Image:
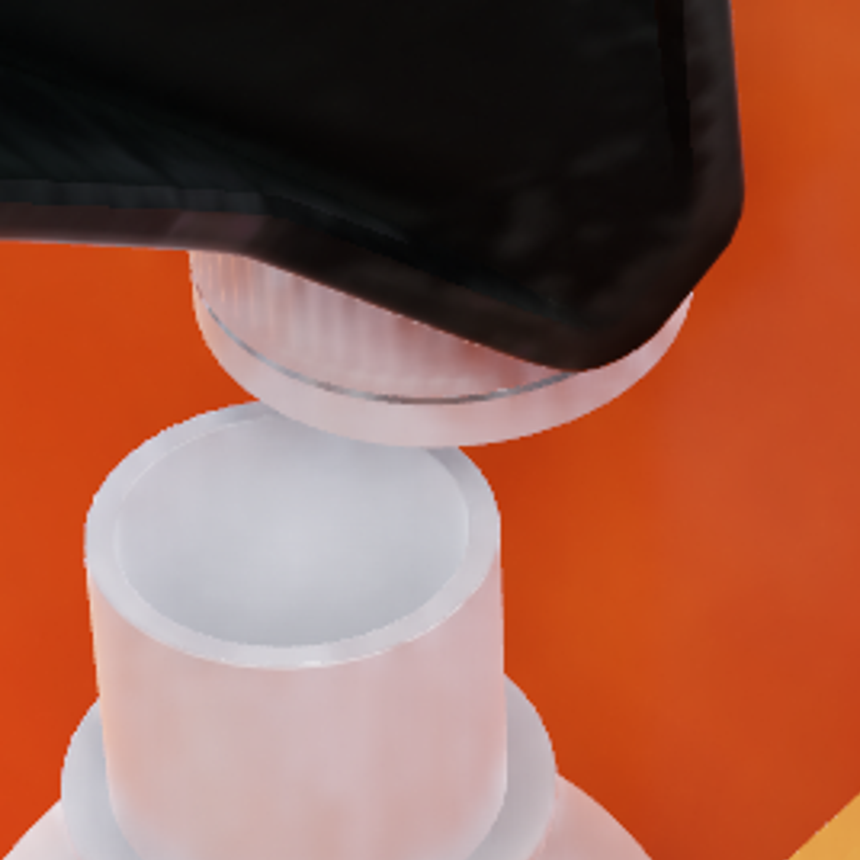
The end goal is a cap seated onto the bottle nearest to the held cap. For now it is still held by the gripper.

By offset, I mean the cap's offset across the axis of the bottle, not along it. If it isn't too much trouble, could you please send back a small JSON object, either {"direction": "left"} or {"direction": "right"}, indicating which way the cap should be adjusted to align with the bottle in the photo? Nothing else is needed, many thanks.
{"direction": "left"}
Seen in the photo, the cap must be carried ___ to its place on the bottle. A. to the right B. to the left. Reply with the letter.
B
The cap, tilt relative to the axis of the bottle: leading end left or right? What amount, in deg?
right, 1.1°
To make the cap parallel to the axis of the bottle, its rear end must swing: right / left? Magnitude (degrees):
right, 1.1°
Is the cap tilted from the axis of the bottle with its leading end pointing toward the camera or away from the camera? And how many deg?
away, 4.0°
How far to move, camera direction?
12.9 mm toward the camera.
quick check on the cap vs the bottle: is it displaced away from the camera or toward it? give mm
away from the camera, 12.9 mm
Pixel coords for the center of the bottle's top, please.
(290, 526)
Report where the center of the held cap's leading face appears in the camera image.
(441, 279)
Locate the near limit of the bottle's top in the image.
(294, 668)
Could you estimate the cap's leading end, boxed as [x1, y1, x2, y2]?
[194, 123, 692, 449]
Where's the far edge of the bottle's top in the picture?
(287, 395)
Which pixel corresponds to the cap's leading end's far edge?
(429, 123)
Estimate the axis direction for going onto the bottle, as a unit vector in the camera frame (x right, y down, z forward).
[0.09, 0.83, 0.55]
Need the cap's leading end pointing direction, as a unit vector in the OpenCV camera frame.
[0.11, 0.79, 0.61]
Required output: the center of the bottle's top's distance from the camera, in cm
23.5 cm
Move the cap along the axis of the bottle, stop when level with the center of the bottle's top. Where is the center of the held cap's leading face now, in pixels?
(445, 373)
